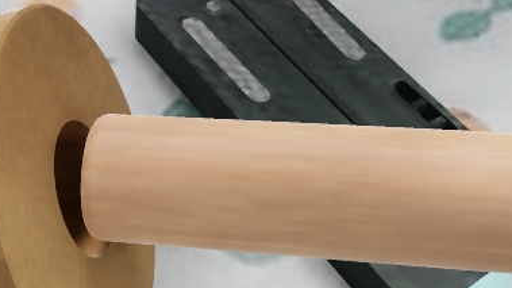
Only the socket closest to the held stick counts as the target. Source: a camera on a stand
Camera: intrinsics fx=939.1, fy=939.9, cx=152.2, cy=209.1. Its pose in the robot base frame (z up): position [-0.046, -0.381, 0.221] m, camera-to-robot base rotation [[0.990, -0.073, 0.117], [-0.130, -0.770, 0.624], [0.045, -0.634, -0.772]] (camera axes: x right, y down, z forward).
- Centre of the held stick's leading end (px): (93, 176)
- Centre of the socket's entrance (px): (86, 188)
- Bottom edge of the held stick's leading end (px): (90, 237)
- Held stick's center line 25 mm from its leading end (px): (213, 184)
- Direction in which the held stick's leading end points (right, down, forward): [-0.98, -0.07, 0.16]
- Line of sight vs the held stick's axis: 77°
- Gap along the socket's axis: 3.1 mm
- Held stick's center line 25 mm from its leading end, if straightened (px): (208, 155)
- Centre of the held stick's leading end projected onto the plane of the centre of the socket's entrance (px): (79, 179)

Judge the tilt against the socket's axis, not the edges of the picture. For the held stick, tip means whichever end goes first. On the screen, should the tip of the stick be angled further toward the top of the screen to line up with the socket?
No

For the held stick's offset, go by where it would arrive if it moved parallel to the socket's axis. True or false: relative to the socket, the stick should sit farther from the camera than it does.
True

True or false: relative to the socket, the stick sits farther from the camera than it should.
False

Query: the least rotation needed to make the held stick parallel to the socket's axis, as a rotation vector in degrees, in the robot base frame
[-5, -16, 3]

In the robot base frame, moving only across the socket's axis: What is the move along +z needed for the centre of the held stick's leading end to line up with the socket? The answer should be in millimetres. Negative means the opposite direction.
-3.0

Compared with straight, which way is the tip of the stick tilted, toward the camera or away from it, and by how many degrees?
Toward the camera, 10°

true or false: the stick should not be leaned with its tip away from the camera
false

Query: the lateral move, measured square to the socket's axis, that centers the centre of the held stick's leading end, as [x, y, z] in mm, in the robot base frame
[1.4, -0.1, -3.0]
